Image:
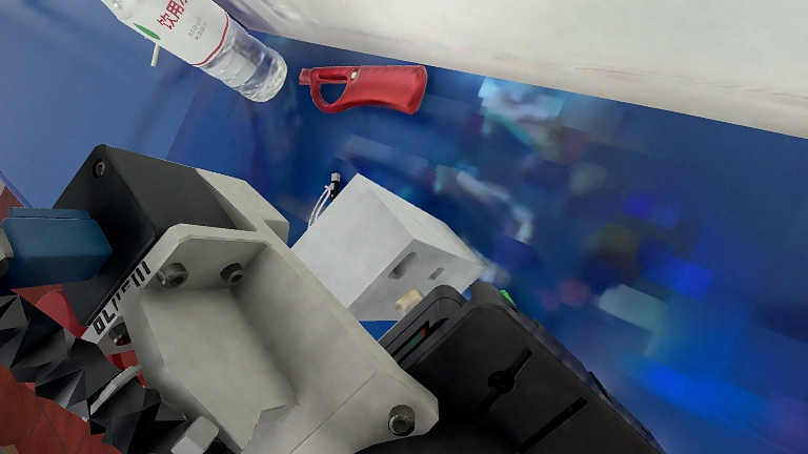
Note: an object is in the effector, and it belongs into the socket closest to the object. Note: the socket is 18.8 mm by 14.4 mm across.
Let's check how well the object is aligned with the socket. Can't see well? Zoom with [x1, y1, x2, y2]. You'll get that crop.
[310, 230, 420, 340]
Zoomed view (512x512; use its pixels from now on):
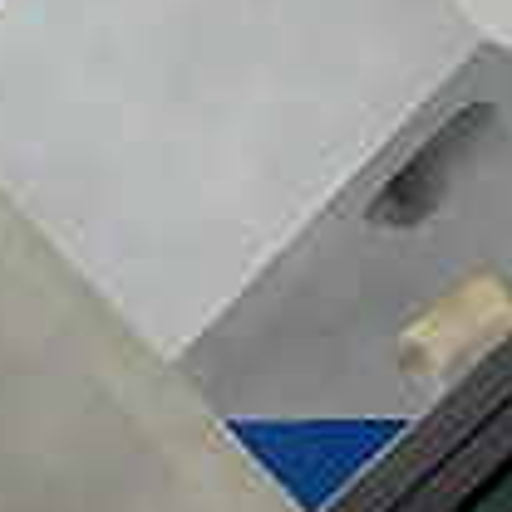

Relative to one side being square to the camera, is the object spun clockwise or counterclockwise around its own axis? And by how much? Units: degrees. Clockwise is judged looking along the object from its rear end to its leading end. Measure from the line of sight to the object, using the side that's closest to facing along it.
Counterclockwise, 9 deg

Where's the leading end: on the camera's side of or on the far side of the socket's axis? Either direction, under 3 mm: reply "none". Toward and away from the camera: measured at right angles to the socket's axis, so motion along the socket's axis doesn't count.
Far side

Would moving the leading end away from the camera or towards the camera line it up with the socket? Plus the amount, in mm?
Towards, 4 mm

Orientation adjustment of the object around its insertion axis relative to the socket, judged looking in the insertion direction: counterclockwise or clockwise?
counterclockwise

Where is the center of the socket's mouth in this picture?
x=442, y=165

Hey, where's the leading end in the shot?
x=445, y=306

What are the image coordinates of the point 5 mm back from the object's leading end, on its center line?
x=472, y=342

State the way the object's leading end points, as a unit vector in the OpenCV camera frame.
[-0.57, -0.69, 0.45]

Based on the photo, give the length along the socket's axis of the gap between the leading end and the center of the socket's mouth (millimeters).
11 mm

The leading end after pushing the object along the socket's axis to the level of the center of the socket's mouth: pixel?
x=386, y=230

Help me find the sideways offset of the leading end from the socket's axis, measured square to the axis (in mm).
10 mm
